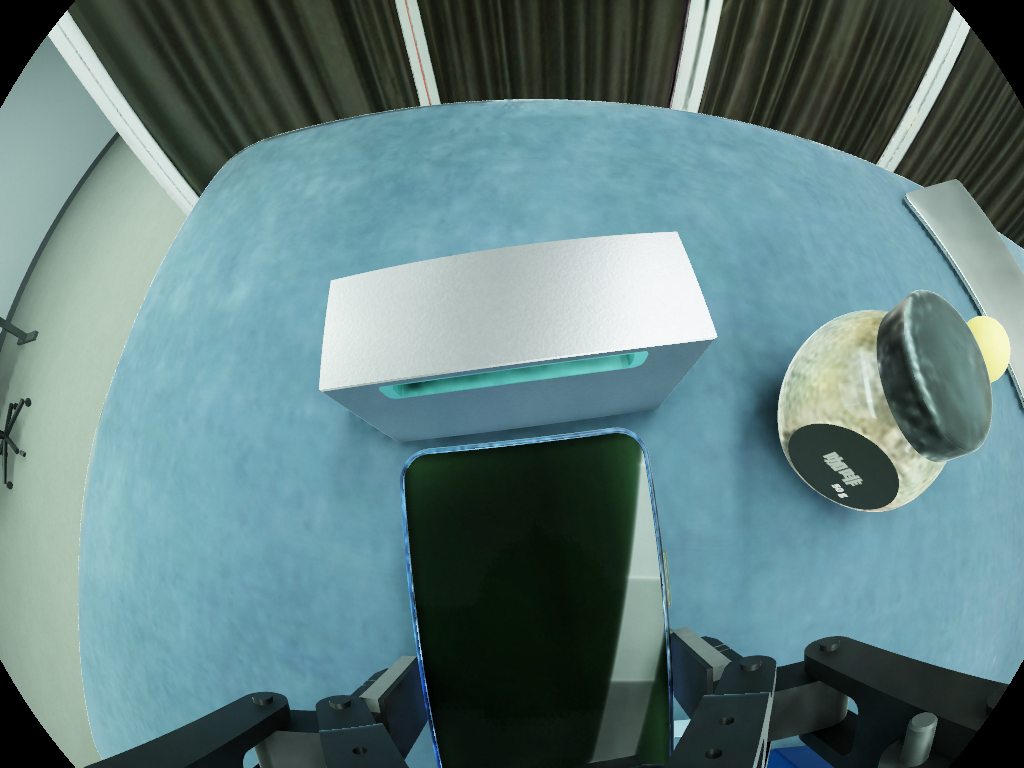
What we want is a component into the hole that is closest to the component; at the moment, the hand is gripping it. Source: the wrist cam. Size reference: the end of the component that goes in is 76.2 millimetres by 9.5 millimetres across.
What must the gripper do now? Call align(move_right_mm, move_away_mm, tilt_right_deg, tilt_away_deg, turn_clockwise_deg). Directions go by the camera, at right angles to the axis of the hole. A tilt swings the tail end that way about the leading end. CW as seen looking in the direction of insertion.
align(0.4, -2.0, 0, -2, -1)
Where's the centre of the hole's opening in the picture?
(513, 376)
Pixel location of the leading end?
(519, 440)
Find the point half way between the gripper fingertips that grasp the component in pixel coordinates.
(547, 675)
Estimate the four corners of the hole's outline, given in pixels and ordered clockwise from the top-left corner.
(390, 386), (636, 353), (629, 367), (401, 397)
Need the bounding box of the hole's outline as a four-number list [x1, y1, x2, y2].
[390, 353, 636, 397]
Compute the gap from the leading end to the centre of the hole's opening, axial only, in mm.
20.3
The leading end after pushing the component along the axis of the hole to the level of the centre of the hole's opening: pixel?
(512, 378)
